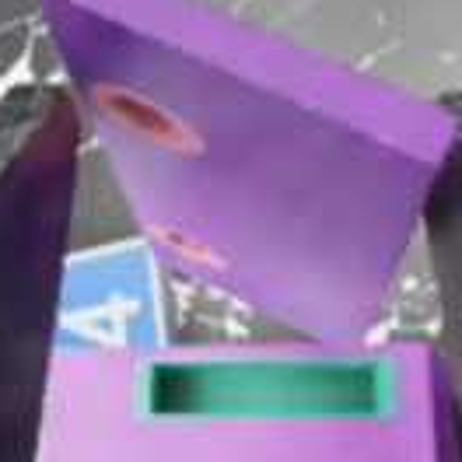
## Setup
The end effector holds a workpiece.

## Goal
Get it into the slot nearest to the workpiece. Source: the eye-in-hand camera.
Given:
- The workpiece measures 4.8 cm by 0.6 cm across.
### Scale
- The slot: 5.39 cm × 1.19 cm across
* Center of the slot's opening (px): x=265, y=387
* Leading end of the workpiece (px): x=259, y=295
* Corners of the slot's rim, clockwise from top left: x=151, y=363, x=378, y=360, x=380, y=412, x=150, y=414
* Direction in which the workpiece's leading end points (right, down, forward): [0.01, 0.36, 0.93]
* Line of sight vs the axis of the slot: 6.6°
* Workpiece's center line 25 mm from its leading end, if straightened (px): x=258, y=269
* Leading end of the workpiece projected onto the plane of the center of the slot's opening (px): x=261, y=323

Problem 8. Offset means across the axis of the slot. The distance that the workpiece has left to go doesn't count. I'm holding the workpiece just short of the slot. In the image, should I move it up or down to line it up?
down

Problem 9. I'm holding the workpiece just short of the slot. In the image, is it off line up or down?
up

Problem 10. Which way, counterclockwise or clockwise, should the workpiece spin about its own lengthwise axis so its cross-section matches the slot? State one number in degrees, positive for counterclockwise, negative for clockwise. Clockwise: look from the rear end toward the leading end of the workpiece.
26.6

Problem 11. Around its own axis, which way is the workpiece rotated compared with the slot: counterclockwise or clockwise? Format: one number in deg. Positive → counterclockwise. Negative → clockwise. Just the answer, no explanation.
-26.6
